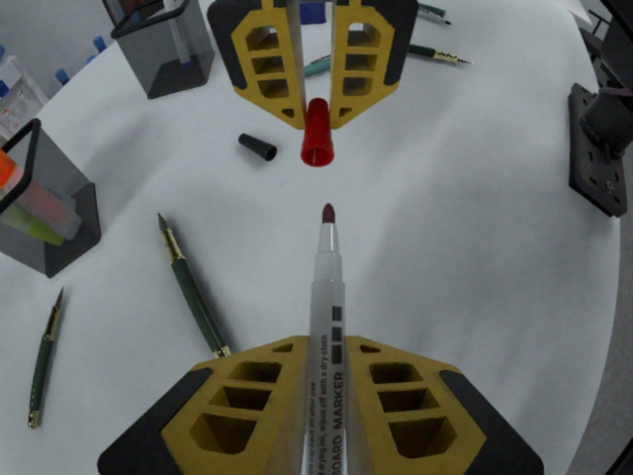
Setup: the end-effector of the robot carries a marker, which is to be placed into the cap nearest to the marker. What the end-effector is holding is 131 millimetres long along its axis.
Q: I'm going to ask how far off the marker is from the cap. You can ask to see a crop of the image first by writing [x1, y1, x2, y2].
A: [240, 120, 410, 290]
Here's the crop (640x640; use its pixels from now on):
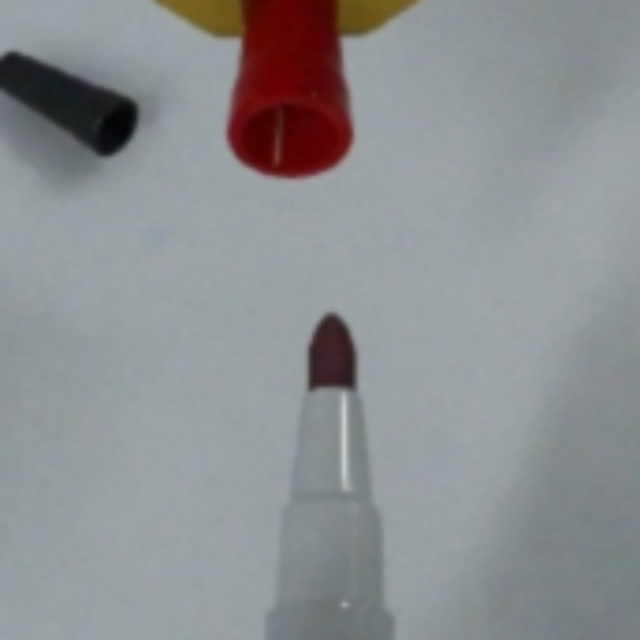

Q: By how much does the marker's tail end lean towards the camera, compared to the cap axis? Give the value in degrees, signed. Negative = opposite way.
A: -7

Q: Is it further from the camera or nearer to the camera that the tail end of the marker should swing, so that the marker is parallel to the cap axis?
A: Nearer

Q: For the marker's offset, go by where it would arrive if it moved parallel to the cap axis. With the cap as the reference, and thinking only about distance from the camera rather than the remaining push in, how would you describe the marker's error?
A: Closer to the camera than the target

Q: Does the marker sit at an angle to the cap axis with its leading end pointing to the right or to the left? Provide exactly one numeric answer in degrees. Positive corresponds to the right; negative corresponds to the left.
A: 0
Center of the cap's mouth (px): [290, 139]
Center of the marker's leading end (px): [332, 315]
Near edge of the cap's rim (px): [289, 106]
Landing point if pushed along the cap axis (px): [331, 126]
